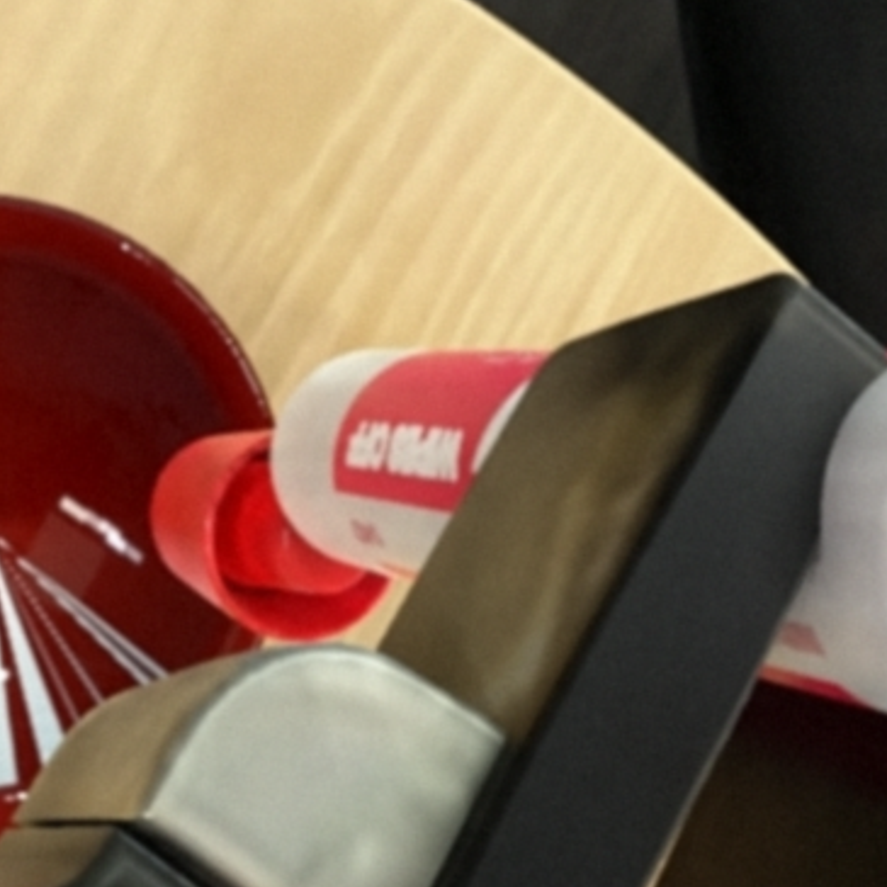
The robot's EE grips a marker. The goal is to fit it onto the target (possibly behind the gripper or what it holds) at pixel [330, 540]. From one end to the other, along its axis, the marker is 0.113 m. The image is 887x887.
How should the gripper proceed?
Tilt the marker's tail end 4 degrees farther from the camera, pivoting on its leading end. Move the marker 7.5 mm down in the image and 2.0 mm closer to the camera. Then push it straight on.
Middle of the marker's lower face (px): (370, 457)
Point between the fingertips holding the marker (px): (860, 473)
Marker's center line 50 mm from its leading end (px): (634, 493)
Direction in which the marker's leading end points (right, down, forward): [-0.33, -0.05, 0.94]
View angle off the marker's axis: 19 degrees
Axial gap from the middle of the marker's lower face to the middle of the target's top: 1.1 mm
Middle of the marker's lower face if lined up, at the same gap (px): (335, 541)
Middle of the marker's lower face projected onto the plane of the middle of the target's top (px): (365, 456)
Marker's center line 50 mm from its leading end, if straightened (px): (688, 488)
